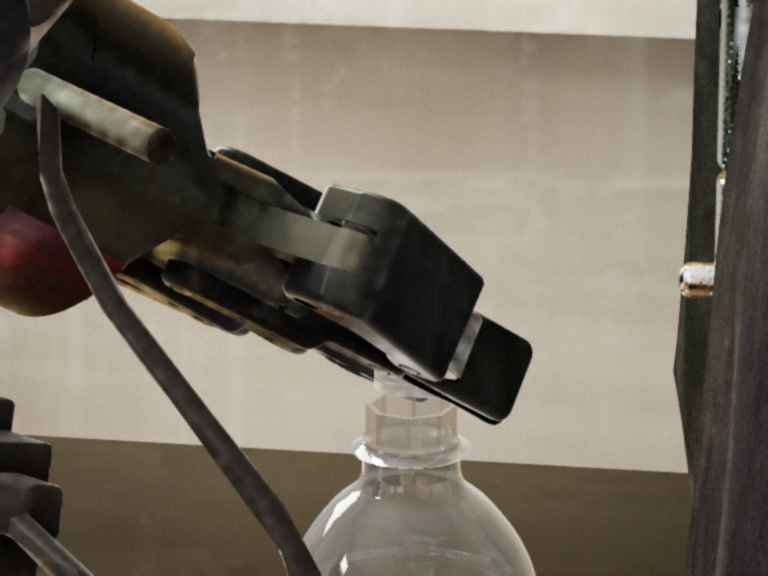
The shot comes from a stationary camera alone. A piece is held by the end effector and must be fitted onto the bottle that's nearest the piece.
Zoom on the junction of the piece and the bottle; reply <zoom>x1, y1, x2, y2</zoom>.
<zoom>310, 250, 560, 500</zoom>
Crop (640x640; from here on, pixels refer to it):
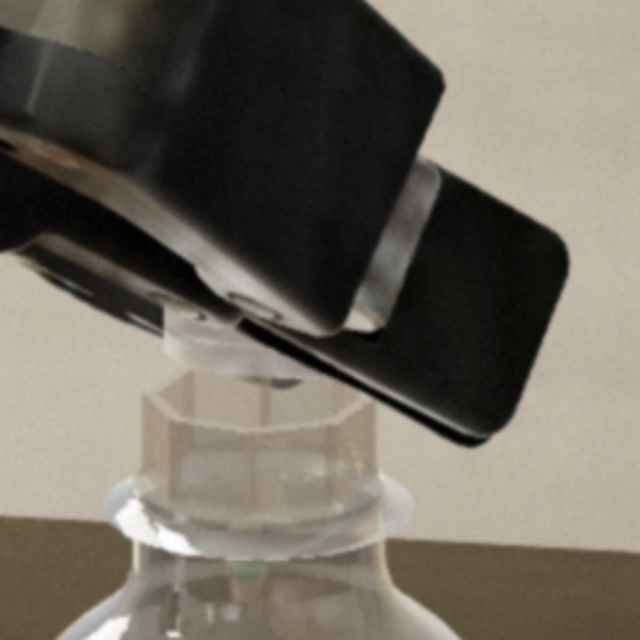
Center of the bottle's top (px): (258, 394)
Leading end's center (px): (307, 348)
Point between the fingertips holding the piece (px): (419, 320)
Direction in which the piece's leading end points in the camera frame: [0.02, 0.98, 0.17]
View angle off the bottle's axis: 71 degrees
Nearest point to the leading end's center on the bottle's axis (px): (258, 347)
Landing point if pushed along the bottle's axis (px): (307, 394)
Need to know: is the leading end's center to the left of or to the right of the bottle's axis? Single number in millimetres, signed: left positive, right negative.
-4.9
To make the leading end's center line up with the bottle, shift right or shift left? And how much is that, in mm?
4.9 mm left
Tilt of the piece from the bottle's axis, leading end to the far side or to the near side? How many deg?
7 degrees to the near side
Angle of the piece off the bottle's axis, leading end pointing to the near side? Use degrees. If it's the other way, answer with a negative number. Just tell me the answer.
7
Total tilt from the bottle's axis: 7 degrees
